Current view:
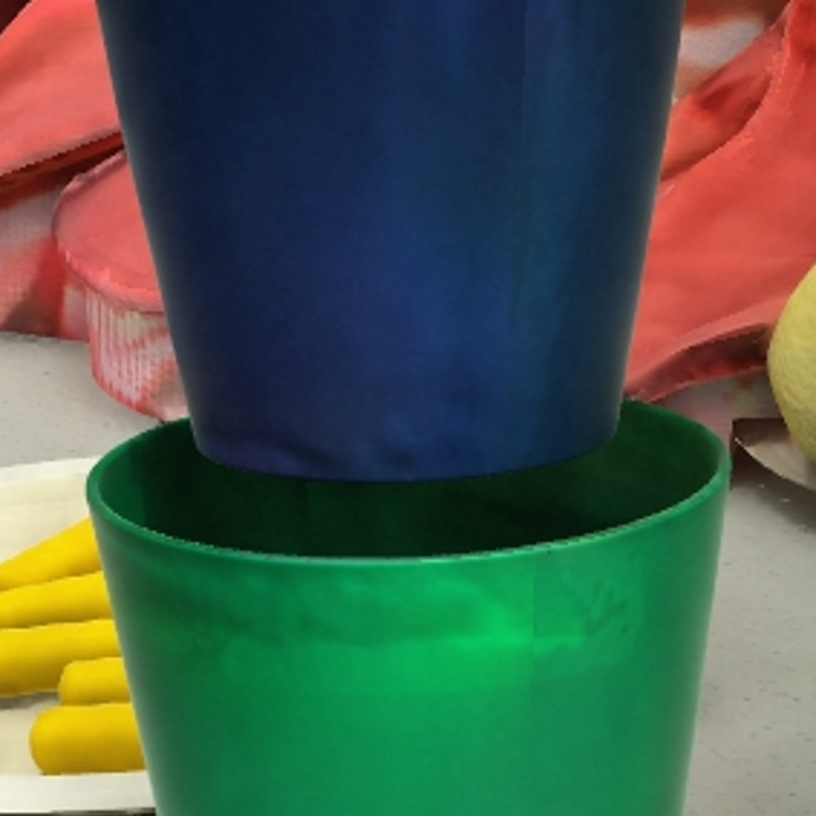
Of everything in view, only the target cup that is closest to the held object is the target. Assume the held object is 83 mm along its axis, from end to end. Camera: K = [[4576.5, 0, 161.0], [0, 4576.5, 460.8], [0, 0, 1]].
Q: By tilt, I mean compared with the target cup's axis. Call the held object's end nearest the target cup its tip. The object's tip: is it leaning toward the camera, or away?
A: toward
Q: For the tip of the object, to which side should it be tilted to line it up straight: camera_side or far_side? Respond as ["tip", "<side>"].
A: ["tip", "far_side"]
